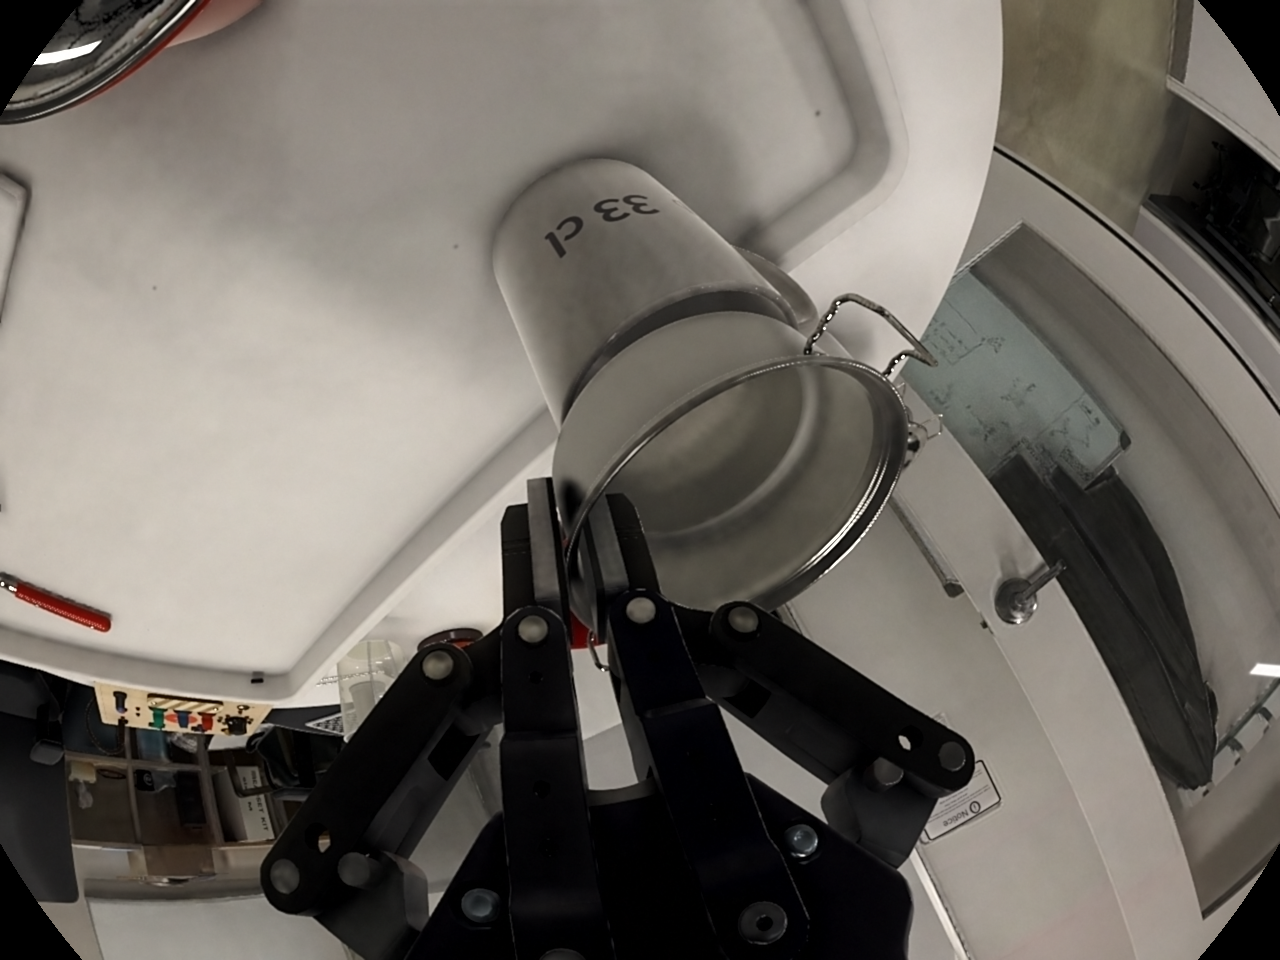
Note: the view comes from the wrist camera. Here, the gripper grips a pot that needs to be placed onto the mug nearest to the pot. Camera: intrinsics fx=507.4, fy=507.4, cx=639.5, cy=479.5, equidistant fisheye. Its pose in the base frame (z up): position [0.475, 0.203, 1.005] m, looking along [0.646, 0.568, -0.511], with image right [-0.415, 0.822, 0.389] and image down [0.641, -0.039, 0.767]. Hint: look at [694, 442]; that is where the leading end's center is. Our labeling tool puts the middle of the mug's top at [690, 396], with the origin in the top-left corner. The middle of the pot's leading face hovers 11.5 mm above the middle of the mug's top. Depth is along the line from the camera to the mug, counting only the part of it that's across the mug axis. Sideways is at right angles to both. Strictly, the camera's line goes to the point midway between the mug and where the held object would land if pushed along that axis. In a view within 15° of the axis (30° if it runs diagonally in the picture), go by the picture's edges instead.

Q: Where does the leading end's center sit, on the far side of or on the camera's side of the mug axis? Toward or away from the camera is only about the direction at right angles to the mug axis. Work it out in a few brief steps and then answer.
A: Leading end at [694, 442], mug at [690, 396]
Gap along the axis ≈ 11.5 mm
Pushed straight on, it lands at [678, 415]
Its miss has a component of 10.2 px away from the camera
Scale that way ≈ 1.89 px/mm
Offset = 10.2 / 1.89 = 5.4 mm
Final answer: far side
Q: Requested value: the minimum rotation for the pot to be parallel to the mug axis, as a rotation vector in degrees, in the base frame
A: [-7, 10, 0]
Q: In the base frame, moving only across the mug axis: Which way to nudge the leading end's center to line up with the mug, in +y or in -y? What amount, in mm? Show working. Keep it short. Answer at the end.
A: Move right ≈ 6.3 mm, along [-0.78, 0.62, 0.00]
Move away from the camera ≈ -5.4 mm, along [0.62, 0.78, 0.00]
y: 6.3 × 0.62 + -5.4 × 0.78 = -0.3 mm
Final answer: -y, 0.3 mm
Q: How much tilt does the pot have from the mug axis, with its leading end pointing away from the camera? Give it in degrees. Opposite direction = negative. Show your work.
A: If it were straight, the pot would be seen about 59° from end-on
It's seen about 47° from end-on
Its rear end leans 59 - 47 = 12° towards the camera, so its leading end points away from the camera
Final answer: 12
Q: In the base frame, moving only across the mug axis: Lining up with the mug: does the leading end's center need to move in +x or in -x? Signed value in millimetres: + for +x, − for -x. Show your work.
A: Move right ≈ 6.3 mm, along [-0.78, 0.62, 0.00]
Move away from the camera ≈ -5.4 mm, along [0.62, 0.78, 0.00]
x: 6.3 × -0.78 + -5.4 × 0.62 = -8.3 mm
Final answer: -8.3
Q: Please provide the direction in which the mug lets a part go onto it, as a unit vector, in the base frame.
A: [0.00, 0.00, -1.00]
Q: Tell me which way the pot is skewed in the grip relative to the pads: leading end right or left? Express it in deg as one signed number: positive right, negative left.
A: -8
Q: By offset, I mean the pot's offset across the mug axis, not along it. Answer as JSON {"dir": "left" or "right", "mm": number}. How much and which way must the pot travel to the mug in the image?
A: {"dir": "right", "mm": 6.3}
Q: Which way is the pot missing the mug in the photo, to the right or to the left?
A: It's missing it to the left.
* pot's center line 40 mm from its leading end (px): [760, 538]
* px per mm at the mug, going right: 3.3
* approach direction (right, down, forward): [-0.39, -0.77, 0.51]
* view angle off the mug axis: 54 deg
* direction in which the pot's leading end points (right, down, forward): [-0.35, -0.65, 0.68]
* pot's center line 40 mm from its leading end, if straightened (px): [760, 553]
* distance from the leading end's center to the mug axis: 8.3 mm
